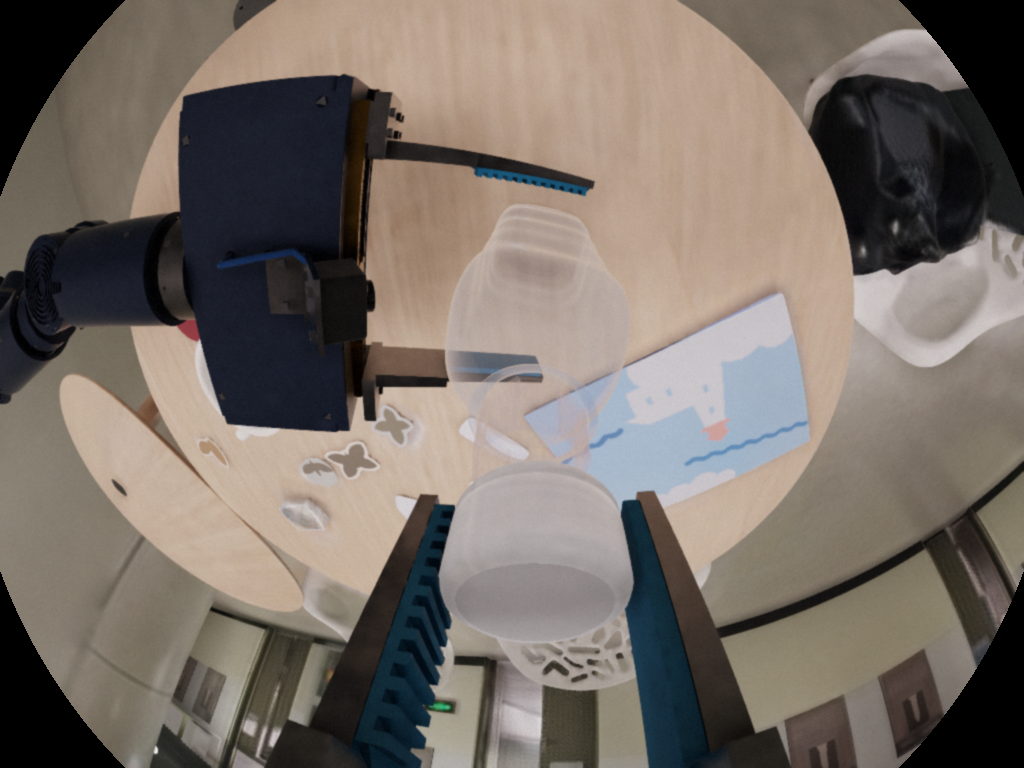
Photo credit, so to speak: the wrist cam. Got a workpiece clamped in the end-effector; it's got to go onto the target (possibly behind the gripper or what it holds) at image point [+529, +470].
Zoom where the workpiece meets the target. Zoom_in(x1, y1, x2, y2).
zoom_in(340, 350, 700, 710)
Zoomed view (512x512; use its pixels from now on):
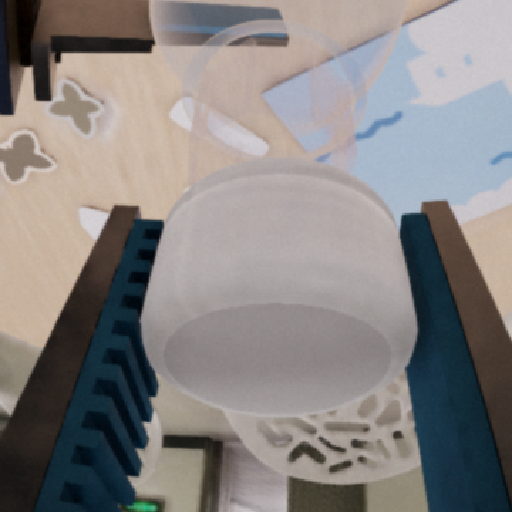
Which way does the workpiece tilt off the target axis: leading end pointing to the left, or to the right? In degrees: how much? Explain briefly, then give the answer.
Leading end at x=280, y=238
20 mm back along its center line: x=277, y=356
If it were straight, that would be at x=275, y=366
The difference has a component of 1.3 px to the right
At about 8.47 px/mm, that's 1.3 / 8.47 = 0.2 mm
Its back end leans asin(0.2 / 20) = 1° that way, so its leading end points to the left
Answer: 1 degree left
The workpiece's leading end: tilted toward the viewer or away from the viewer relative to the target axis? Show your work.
Leading end at x=280, y=238
20 mm back along its center line: x=277, y=356
If it were straight, that would be at x=275, y=366
The difference has a component of 8.8 px toward the viewer
At about 3.13 px/mm, that's 8.8 / 3.13 = 2.8 mm
Its back end leans asin(2.8 / 20) = 8° that way, so its leading end points away from the viewer
Answer: away
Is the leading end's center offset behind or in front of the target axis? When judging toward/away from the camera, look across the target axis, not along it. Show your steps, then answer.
Leading end at x=280, y=238, target at x=269, y=171
Gap along the axis ≈ 11.7 mm
Pushed straight on, it lands at x=282, y=178
Its miss has a component of 6.7 px away from the viewer
Scale that way ≈ 4.29 px/mm
Offset = 6.7 / 4.29 = 1.6 mm
Answer: behind
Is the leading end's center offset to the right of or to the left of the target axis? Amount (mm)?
2.0 mm right
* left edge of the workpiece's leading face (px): x=170, y=232
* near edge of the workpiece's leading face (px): x=284, y=150
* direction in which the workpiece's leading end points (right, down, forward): [0.06, -0.43, 0.90]
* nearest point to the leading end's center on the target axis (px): x=266, y=231
